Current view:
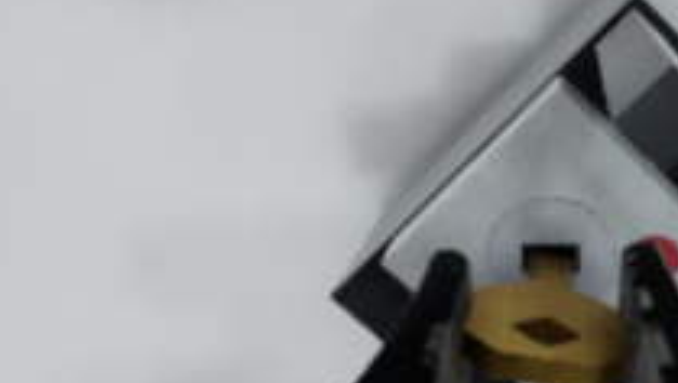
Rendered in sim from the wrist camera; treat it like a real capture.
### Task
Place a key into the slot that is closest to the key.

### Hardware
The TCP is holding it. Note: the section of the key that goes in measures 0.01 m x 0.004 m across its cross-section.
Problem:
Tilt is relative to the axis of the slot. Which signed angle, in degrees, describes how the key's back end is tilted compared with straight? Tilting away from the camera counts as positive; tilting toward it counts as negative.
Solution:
-6°
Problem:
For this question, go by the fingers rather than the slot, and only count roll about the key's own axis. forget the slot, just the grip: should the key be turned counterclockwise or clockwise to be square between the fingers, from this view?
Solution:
counterclockwise
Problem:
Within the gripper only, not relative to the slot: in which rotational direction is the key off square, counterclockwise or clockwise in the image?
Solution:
Clockwise
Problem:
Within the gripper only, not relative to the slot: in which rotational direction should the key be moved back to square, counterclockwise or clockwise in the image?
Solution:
Counterclockwise
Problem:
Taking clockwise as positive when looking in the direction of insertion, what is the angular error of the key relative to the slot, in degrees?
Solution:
10°
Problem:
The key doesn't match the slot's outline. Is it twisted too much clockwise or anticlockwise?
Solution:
clockwise
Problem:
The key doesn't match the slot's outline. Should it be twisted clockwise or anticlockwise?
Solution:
anticlockwise
